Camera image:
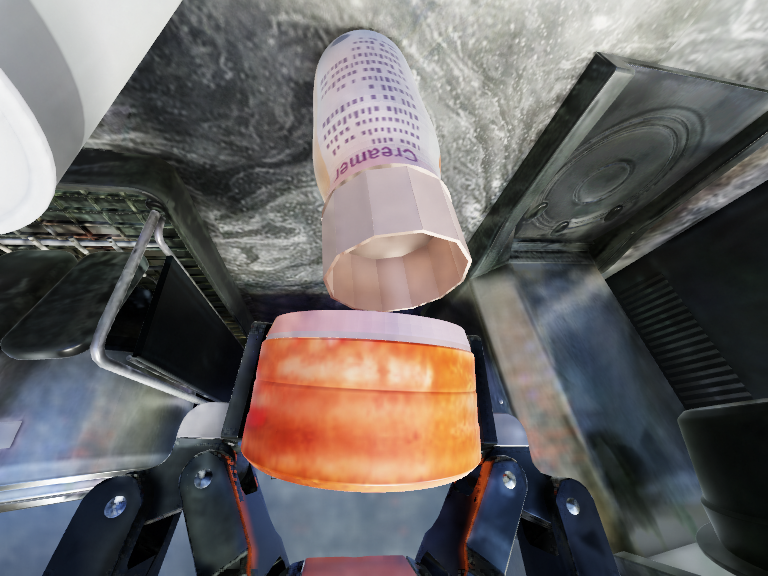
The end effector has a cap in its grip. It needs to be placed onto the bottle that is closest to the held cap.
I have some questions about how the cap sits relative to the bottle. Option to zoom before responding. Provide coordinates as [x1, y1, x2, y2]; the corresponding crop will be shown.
[100, 100, 530, 530]
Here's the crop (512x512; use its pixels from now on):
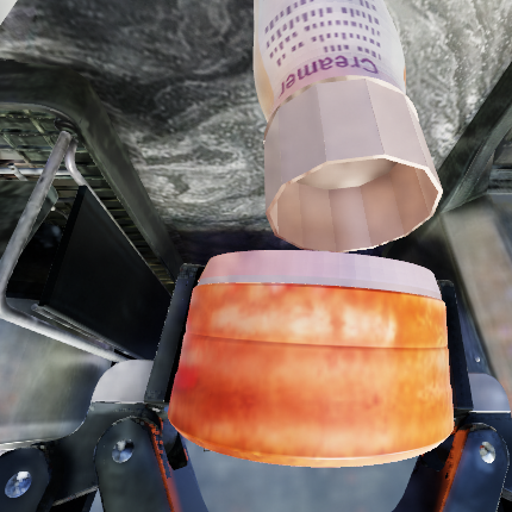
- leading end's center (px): (322,273)
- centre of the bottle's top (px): (354,214)
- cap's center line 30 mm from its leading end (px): (315,381)
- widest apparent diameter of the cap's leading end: 228 px
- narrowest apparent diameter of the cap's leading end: 34 px
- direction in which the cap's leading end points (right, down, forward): [0.05, -0.96, 0.29]
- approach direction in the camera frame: [-0.12, -0.86, 0.50]
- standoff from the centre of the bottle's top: 26 mm
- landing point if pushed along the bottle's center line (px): (314,203)
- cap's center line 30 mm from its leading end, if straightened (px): (333,381)
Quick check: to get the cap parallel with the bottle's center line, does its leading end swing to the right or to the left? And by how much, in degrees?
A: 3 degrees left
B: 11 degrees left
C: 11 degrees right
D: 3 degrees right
B
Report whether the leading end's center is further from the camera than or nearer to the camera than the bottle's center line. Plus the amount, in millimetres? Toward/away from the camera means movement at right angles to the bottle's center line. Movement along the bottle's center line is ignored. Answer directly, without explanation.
nearer, 11 mm
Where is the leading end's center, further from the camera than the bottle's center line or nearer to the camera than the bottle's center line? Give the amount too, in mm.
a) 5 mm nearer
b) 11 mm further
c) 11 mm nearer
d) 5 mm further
c
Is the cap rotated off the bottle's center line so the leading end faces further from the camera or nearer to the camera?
nearer
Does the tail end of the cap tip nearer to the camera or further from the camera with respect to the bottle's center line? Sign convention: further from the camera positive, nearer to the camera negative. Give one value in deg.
13
